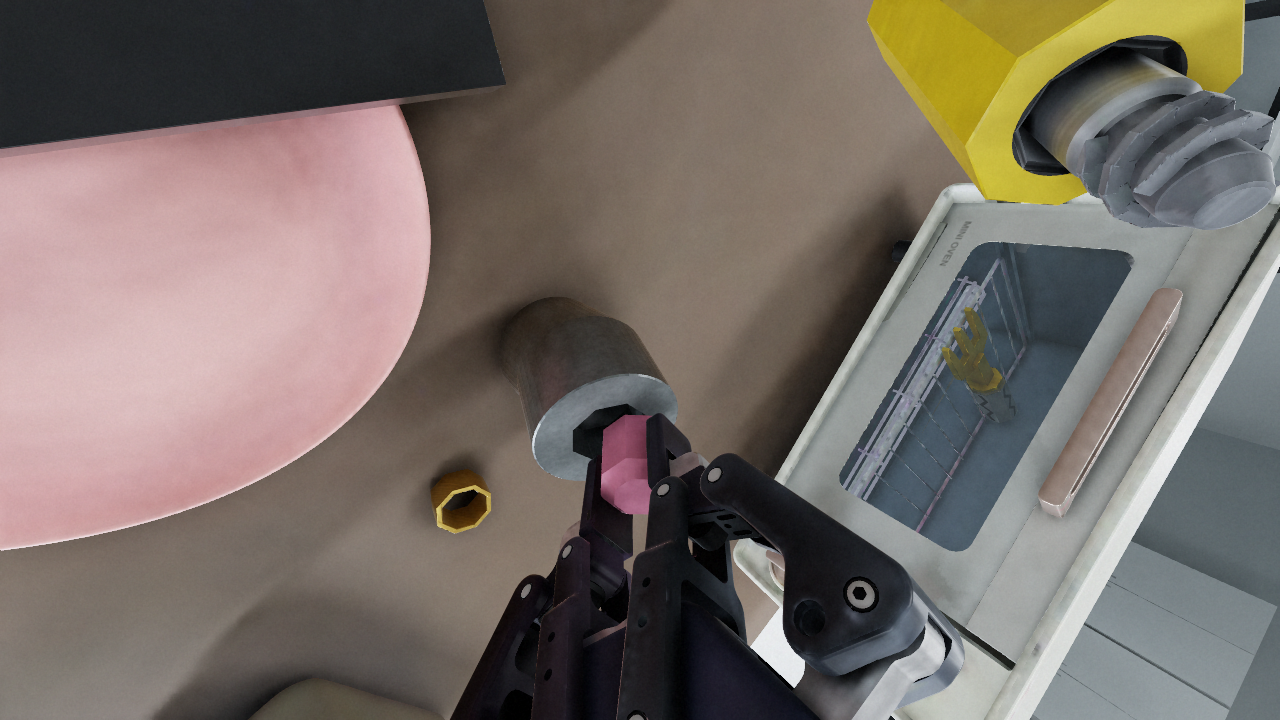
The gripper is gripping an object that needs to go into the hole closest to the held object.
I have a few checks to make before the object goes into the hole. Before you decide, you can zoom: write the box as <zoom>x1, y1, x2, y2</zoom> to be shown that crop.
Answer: <zoom>550, 300, 760, 510</zoom>
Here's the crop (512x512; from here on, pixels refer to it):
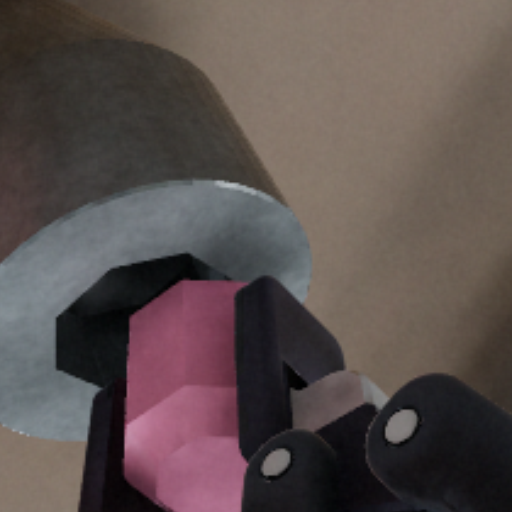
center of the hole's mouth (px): [145, 324]
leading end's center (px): [210, 344]
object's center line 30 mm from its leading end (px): [218, 481]
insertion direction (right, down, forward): [-0.36, -0.62, 0.70]
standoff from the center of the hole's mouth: 0.73 cm
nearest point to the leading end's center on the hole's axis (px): [158, 355]
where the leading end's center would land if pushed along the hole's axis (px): [195, 313]
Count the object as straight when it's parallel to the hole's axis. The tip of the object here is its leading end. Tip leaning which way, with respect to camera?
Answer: Away from the camera.
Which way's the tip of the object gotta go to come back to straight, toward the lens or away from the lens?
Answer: Toward
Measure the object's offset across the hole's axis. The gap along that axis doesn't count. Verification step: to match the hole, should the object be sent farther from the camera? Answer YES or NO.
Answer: NO
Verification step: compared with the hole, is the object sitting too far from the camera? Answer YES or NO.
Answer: YES
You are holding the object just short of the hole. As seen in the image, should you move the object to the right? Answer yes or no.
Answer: No
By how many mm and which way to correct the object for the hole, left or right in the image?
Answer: 8.9 mm left
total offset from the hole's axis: 0.95 cm
